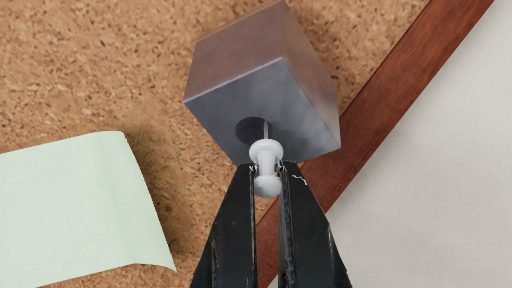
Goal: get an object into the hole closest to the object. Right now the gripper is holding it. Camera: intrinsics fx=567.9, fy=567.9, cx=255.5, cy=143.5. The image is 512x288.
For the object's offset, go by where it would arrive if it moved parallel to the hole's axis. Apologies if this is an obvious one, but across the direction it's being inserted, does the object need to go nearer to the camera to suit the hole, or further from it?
further
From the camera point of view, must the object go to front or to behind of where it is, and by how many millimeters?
To behind, 4.5 mm
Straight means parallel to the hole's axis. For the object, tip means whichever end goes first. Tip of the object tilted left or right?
Left
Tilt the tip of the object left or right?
Right
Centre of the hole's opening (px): (254, 131)
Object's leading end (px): (265, 119)
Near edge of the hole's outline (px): (255, 116)
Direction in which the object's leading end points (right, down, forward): [0.00, -0.68, 0.73]
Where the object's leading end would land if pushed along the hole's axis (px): (265, 119)
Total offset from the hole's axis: 5.2 mm
